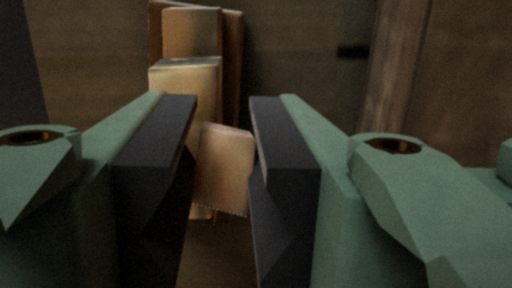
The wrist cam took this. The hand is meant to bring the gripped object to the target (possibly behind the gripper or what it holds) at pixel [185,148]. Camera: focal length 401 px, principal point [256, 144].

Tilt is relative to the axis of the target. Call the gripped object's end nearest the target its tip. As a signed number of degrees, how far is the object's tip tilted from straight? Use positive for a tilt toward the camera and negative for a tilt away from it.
-13.6°

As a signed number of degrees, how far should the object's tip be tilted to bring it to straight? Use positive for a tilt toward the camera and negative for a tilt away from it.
+13.6°
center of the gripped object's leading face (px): [224, 162]
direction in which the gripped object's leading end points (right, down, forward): [-0.07, -0.15, 0.99]
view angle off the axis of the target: 24.3°
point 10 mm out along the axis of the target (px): [178, 163]
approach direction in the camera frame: [0.01, -0.36, 0.93]
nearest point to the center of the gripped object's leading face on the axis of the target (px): [182, 154]
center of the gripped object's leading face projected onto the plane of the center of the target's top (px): [225, 156]
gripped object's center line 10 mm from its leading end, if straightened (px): [220, 178]
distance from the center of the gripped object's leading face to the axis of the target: 1.1 cm
